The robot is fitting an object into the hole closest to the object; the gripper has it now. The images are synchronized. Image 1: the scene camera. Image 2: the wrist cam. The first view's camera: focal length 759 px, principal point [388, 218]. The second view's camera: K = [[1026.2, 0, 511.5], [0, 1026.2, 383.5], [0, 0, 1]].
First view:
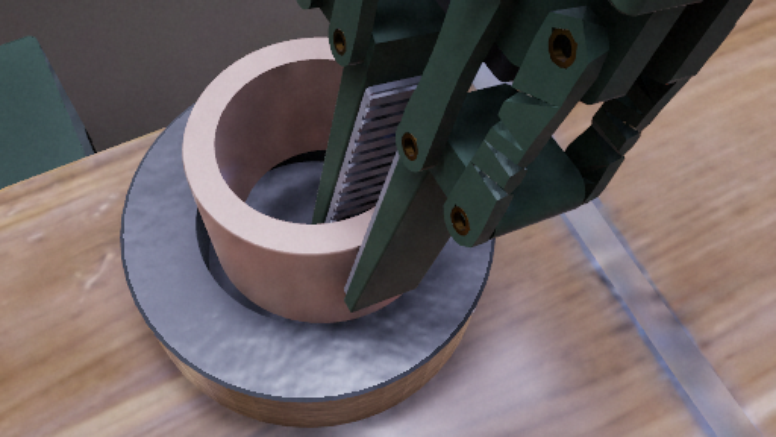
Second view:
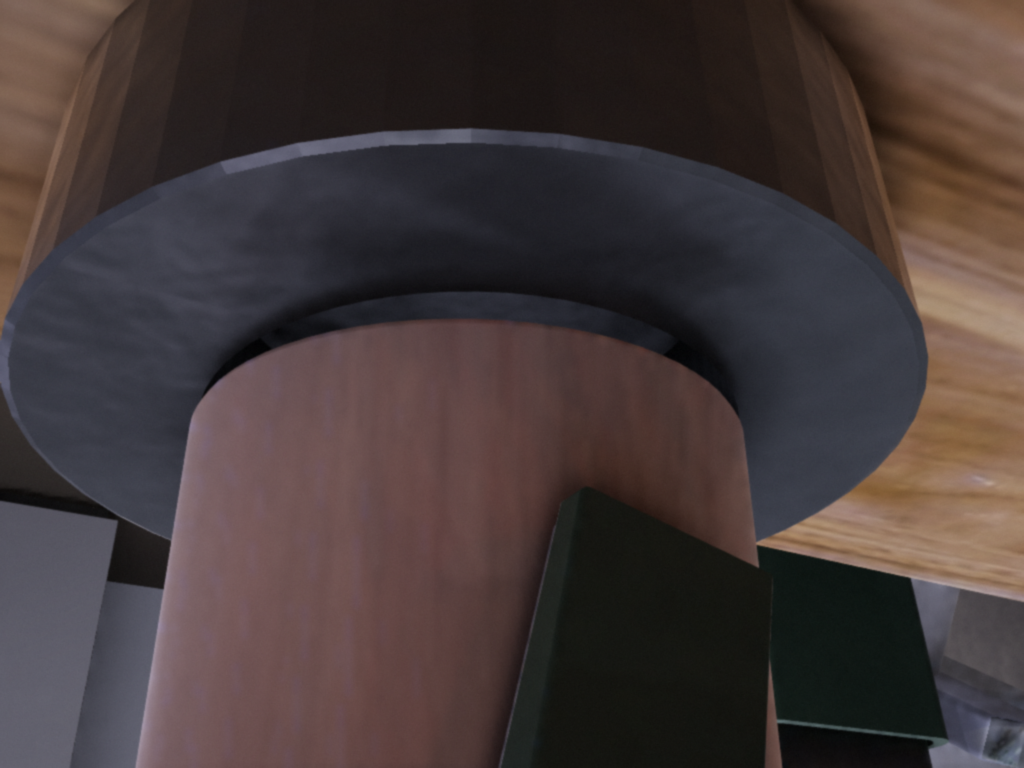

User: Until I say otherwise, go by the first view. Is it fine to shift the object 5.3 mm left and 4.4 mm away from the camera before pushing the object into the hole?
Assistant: Not yet. Swing the object's back end 2.2° right and 3.0° towards the camera, pivoting on its leading end. Then make that move, and slide it straight in.
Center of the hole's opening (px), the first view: [310, 215]
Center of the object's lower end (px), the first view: [326, 219]
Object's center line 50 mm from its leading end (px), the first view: [316, 136]
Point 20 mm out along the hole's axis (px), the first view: [308, 188]
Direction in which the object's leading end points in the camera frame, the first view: [-0.01, 0.50, 0.87]
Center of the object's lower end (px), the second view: [469, 456]
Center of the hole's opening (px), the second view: [471, 448]
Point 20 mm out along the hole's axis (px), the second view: [470, 570]
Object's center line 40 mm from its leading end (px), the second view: [463, 741]
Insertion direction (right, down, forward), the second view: [-0.02, -0.86, 0.52]
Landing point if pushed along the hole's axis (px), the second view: [469, 426]
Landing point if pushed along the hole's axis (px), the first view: [326, 225]
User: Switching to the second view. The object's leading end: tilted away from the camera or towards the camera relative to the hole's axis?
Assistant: Towards
